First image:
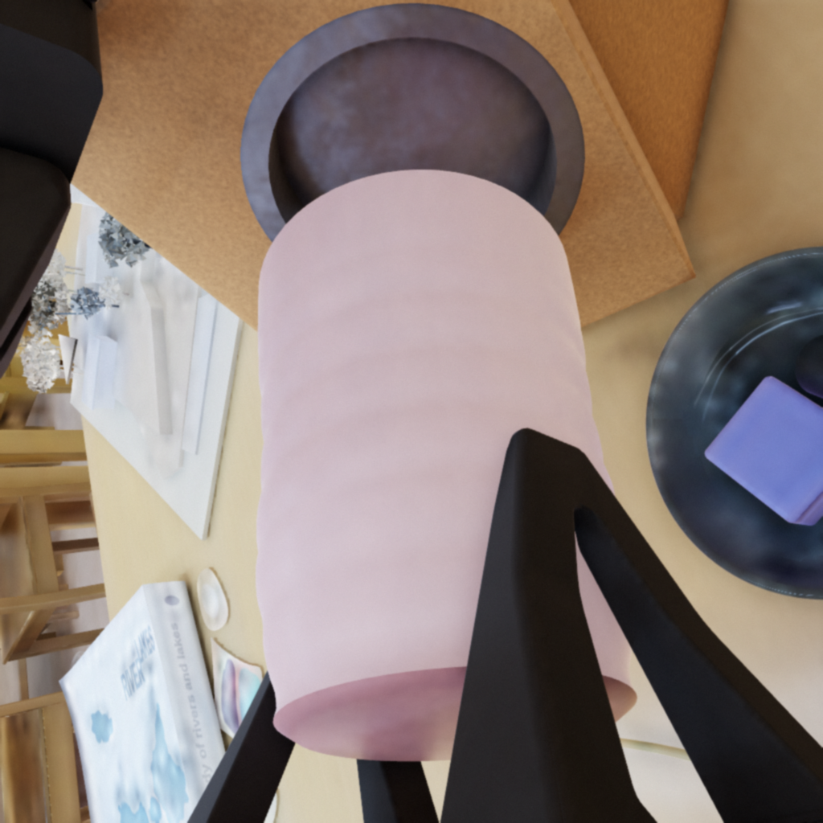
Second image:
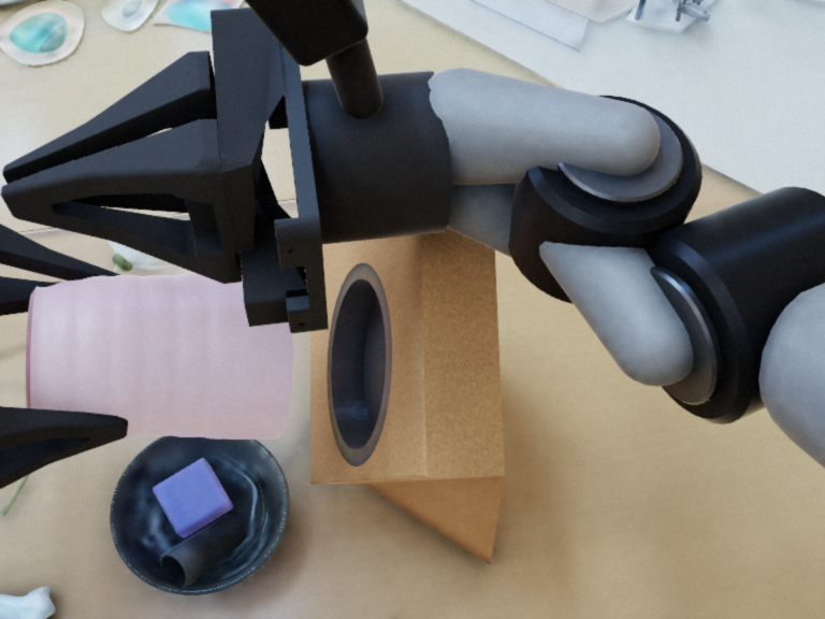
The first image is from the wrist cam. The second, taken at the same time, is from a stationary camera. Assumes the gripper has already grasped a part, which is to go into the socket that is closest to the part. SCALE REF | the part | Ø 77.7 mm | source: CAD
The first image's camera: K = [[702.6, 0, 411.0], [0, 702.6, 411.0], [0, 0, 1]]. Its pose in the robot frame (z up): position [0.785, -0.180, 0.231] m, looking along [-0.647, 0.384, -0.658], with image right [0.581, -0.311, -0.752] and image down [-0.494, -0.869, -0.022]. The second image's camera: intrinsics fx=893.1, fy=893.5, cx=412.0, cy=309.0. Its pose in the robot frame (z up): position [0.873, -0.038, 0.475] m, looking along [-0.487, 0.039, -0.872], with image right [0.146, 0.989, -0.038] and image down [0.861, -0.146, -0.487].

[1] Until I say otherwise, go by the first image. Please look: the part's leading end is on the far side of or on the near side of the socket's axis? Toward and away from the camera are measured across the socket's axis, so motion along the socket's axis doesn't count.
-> far side

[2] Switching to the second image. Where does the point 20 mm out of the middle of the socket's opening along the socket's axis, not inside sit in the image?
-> (314, 362)

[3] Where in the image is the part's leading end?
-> (276, 353)

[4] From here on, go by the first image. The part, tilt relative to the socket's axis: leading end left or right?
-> left

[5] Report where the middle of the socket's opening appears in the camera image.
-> (412, 184)

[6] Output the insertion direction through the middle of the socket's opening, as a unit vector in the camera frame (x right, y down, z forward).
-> [0.00, -0.79, 0.61]

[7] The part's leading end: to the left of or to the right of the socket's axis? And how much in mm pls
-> 1 mm right

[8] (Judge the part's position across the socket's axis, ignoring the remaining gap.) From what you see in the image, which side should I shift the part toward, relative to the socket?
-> The left

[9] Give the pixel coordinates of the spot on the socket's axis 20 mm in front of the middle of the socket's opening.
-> (412, 230)

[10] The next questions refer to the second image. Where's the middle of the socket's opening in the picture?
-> (356, 363)

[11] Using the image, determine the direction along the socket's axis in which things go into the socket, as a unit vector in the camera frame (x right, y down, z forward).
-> [0.93, 0.05, 0.37]

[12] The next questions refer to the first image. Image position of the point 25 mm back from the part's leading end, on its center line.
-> (420, 375)

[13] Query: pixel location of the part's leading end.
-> (414, 298)

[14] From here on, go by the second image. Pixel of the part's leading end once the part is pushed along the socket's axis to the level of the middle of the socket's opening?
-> (350, 355)

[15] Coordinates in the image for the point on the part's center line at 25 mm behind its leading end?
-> (220, 353)

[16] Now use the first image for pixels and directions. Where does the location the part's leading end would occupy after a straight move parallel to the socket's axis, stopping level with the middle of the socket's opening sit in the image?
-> (414, 212)
